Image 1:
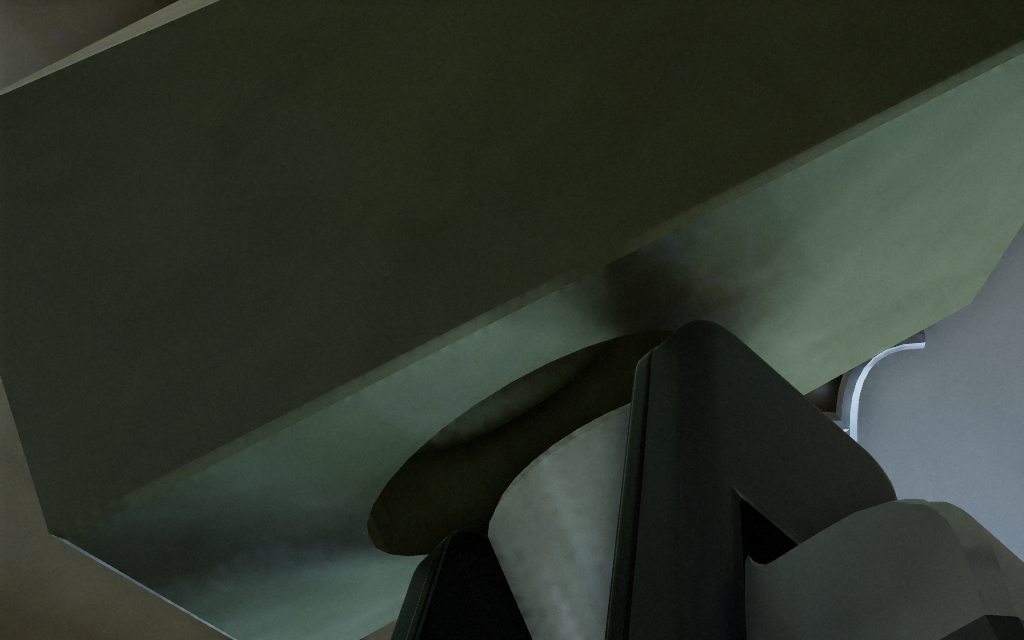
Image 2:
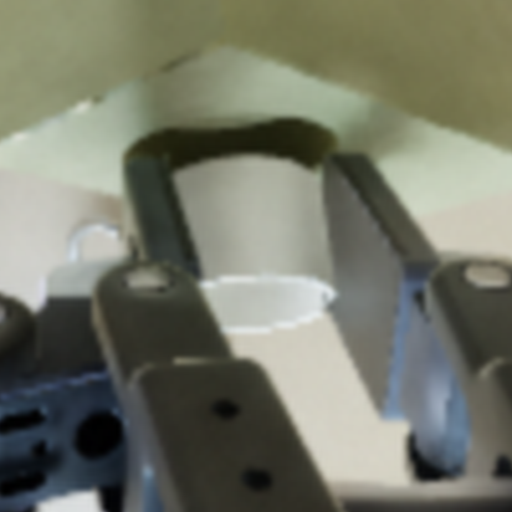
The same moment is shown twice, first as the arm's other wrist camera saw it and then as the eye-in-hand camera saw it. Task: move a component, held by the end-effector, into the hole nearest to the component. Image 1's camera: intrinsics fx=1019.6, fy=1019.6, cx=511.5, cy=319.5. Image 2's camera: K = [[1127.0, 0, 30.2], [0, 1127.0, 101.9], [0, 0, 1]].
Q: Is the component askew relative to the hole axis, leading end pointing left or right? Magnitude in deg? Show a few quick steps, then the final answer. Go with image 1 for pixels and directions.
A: Leading end at [621, 469]
10 mm back along its center line: [675, 571]
If it were straight, that would be at [683, 569]
The difference has a component of 7.9 px left
At about 12.12 px/mm, that's 7.9 / 12.12 = 0.7 mm
Its back end leans asin(0.7 / 10) = 4° that way, so its leading end points right
So: Right, 4°

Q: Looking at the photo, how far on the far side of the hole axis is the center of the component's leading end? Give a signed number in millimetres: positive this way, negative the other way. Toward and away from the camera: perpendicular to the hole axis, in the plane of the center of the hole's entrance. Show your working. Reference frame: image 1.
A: Image 1: leading end at [621, 469], hole at [542, 451]
Image 2: leading end at [233, 189], hole at [228, 154]
Let g be the gap along the axis, d the offset away from image 1's camera, and s the offset to the right in image 1
s ≈ 5.0 mm
In image 1 it looks 4.7 mm out along the axis: 0.94 g + 0.33 d - 0.01 s = 4.7
In image 2 it looks 0.2 mm across the axis (right is positive): -0.67 d + 0.74 s = 0.2
Solving: g = 3.2 mm, d = 5.2 mm
So: +5.2

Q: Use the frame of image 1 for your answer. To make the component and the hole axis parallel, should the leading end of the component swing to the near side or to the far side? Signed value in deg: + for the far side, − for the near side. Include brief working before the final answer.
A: Leading end at [621, 469]
10 mm back along its center line: [675, 571]
If it were straight, that would be at [683, 569]
The difference has a component of 1.8 px to the near side
At about 2.22 px/mm, that's 1.8 / 2.22 = 0.8 mm
Its back end leans asin(0.8 / 10) = 5° that way, so its leading end points to the far side
So: -5
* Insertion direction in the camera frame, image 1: [-0.47, -0.76, 0.45]
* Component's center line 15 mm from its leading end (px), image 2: [244, 282]
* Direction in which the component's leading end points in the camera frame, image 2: [-0.02, -0.88, 0.48]
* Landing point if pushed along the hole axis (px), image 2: [231, 169]
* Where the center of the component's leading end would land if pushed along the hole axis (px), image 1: [602, 438]

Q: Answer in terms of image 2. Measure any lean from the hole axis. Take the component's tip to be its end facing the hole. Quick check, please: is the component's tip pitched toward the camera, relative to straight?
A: No

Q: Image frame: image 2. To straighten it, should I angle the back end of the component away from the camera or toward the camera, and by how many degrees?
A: Away from the camera, 6 degrees
